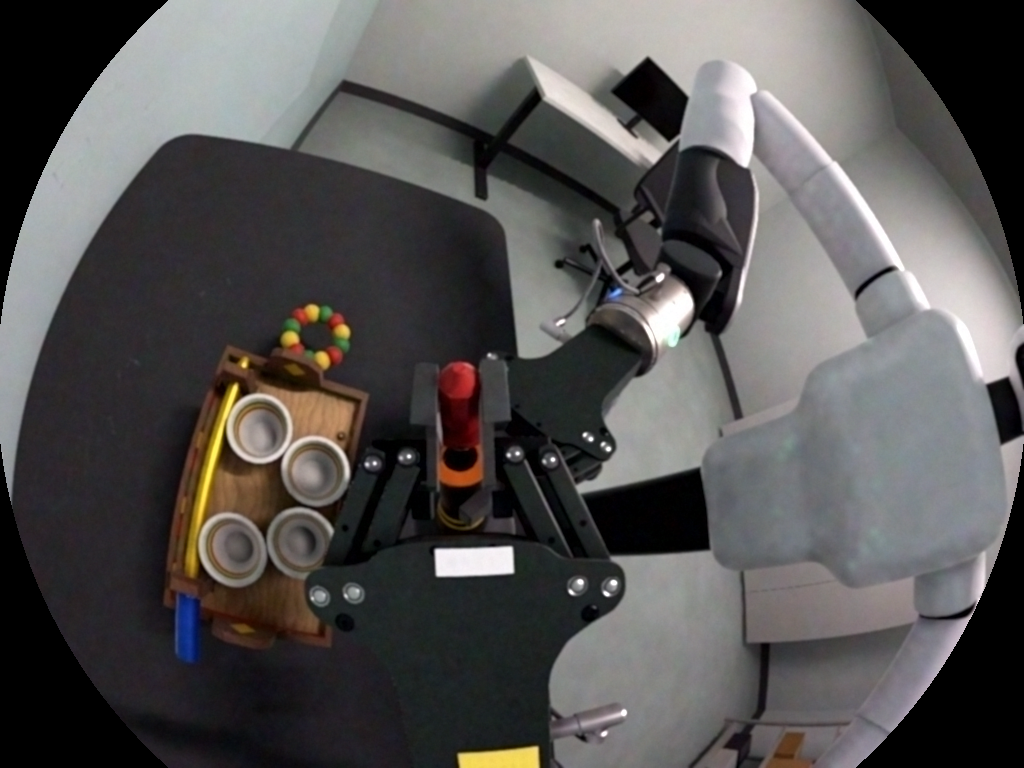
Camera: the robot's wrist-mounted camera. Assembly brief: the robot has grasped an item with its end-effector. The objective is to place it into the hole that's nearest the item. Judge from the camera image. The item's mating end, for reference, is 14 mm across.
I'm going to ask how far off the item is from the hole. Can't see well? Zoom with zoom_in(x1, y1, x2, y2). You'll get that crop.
zoom_in(370, 370, 550, 550)
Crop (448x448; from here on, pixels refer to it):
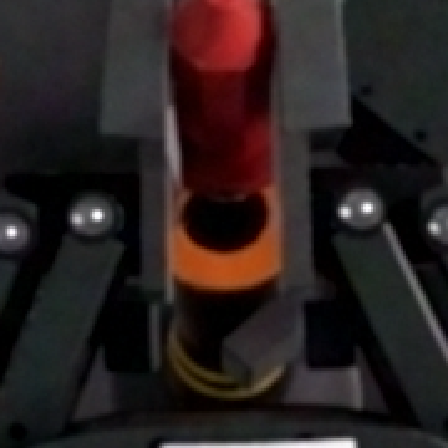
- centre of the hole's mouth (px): (221, 213)
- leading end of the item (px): (225, 167)
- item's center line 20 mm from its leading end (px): (223, 104)
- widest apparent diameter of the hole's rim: 89 px
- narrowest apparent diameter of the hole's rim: 76 px
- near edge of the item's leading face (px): (226, 205)
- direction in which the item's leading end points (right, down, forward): [-0.11, 0.57, 0.81]
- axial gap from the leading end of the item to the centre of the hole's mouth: 8.3 mm
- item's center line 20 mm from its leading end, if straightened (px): (222, 91)
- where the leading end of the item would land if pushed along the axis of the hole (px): (226, 194)

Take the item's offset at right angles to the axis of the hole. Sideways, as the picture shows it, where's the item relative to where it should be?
Too far right

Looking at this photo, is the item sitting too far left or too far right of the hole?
It's sitting too far right.

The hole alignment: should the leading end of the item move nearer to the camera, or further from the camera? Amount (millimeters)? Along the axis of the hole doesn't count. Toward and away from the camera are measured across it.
3.7 mm nearer

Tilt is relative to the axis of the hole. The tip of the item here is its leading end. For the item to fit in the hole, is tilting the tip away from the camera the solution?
No
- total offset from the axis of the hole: 3.8 mm
